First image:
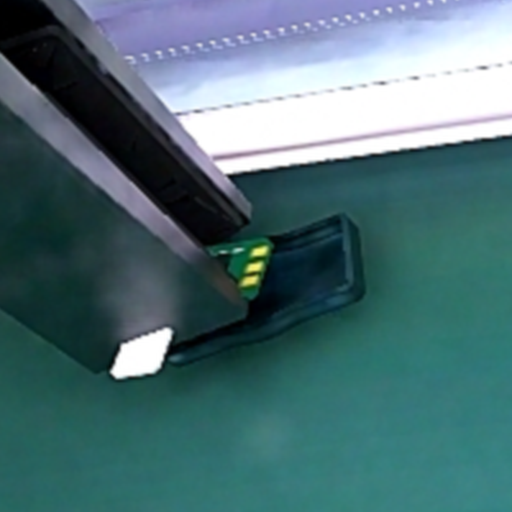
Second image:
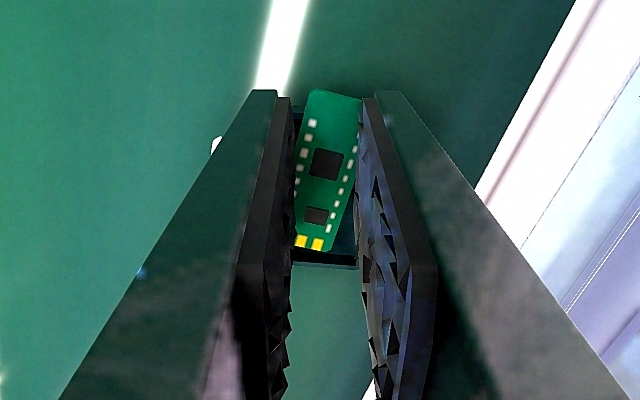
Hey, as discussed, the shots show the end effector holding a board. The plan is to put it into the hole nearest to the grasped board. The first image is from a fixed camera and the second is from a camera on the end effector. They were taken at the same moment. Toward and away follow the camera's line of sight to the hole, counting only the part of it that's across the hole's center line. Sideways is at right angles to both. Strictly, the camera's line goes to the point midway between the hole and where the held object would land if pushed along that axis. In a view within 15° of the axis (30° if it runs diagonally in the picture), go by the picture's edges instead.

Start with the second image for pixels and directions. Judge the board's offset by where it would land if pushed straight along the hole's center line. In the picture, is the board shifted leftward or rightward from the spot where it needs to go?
It's shifted leftward.
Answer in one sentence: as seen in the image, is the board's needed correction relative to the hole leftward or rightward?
Its needed correction is rightward.
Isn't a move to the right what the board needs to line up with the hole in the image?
Yes
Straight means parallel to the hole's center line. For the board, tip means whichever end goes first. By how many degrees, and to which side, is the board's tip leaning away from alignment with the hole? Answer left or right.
7 degrees, left
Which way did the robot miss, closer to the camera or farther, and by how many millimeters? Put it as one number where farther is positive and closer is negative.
-7.8 mm
